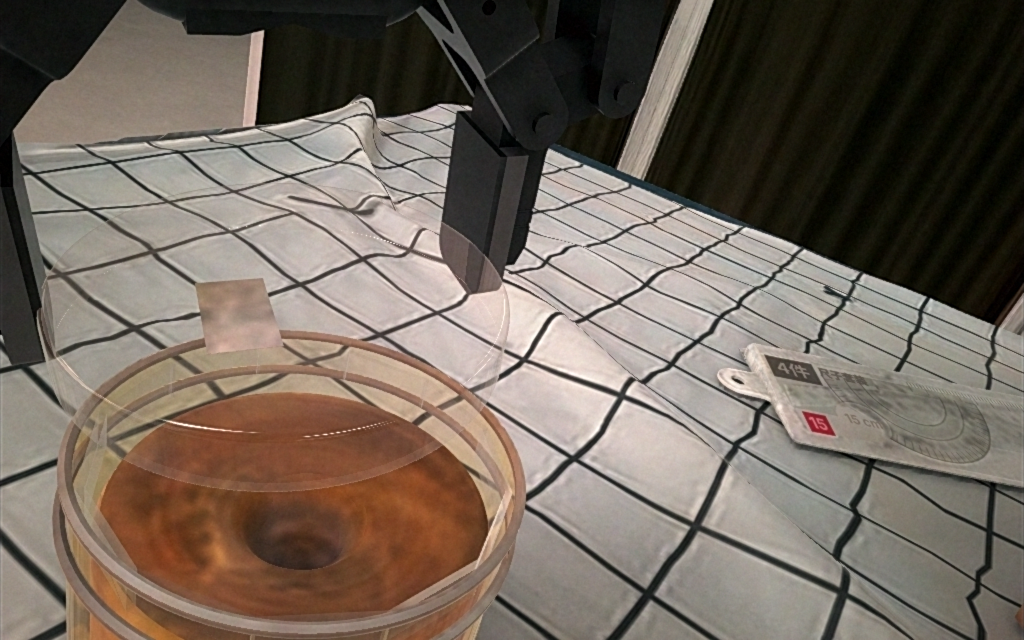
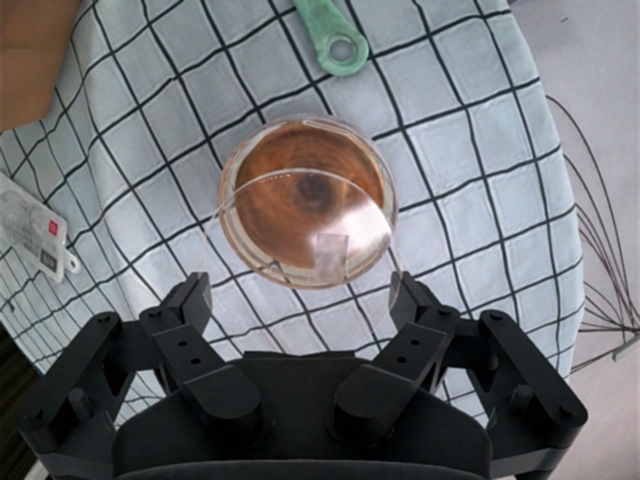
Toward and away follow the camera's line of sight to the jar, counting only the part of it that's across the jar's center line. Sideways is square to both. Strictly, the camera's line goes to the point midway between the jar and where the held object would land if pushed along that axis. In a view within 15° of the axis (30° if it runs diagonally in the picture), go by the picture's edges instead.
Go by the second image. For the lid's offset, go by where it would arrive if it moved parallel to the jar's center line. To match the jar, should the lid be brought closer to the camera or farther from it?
Closer
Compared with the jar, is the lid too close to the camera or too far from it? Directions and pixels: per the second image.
Too far
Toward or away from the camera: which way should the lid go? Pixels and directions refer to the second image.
Toward the camera
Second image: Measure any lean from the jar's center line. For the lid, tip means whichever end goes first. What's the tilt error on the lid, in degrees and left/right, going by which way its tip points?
7° left
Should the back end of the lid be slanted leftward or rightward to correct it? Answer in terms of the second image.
It should be slanted leftward.
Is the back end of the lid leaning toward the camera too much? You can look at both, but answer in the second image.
Yes
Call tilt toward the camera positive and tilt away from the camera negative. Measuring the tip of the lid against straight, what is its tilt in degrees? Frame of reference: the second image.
-7°
